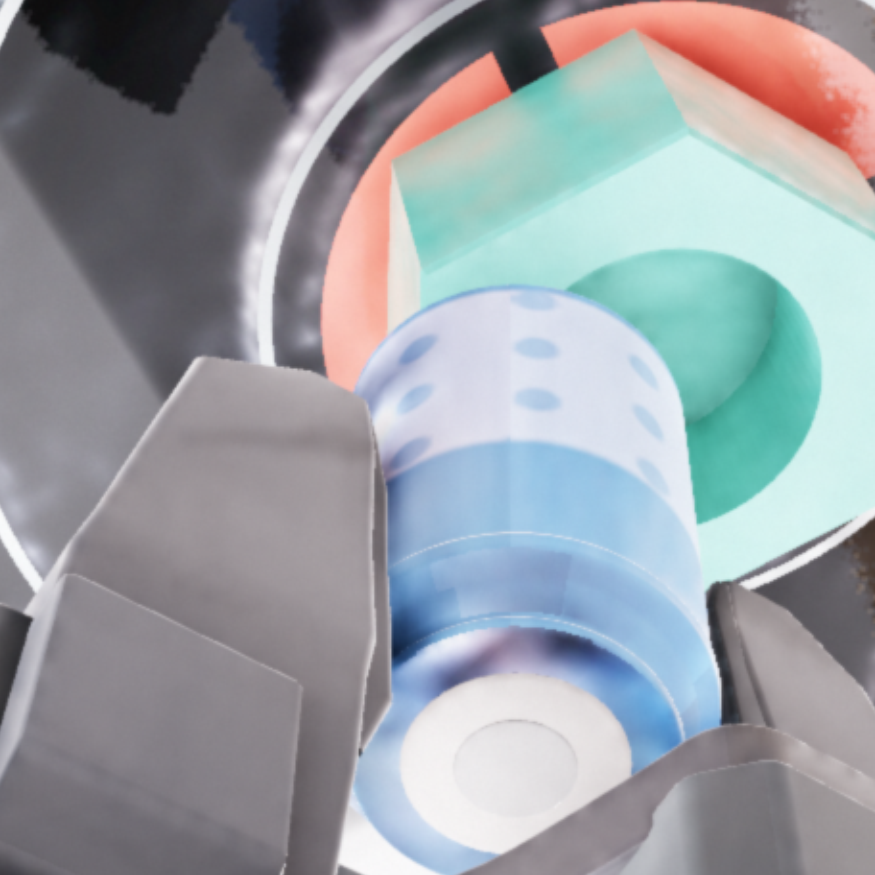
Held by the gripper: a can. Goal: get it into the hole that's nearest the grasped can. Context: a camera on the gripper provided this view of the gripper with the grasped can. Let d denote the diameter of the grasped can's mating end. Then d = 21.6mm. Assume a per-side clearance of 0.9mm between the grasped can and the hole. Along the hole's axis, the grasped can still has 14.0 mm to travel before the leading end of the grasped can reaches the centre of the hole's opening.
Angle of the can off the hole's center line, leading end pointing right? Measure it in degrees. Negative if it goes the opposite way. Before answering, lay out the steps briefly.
Leading end at [515, 426]
30 mm back along its center line: [515, 712]
If it were straight, that would be at [602, 704]
The difference has a component of 83.5 px left
At about 18.56 px/mm, that's 83.5 / 18.56 = 4.5 mm
Its tail end leans asin(4.5 / 30) = 9° that way, so its leading end points right
Answer: 9
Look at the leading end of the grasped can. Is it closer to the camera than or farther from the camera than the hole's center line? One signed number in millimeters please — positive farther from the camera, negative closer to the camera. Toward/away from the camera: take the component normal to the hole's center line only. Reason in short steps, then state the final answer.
Leading end at [515, 426], hole at [664, 395]
Gap along the axis ≈ 14.0 mm
Pushed straight in, it lands at [484, 325]
Its miss has a component of 128.3 px closer to the camera
Scale that way ≈ 12.19 px/mm
Offset = 128.3 / 12.19 = 10.5 mm
Answer: -10.5
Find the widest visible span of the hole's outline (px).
326
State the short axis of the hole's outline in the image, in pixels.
275
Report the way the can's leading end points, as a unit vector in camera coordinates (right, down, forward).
[-0.01, -0.54, 0.84]
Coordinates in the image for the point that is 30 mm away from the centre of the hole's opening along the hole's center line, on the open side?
[766, 635]
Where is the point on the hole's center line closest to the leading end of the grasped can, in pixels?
[707, 498]
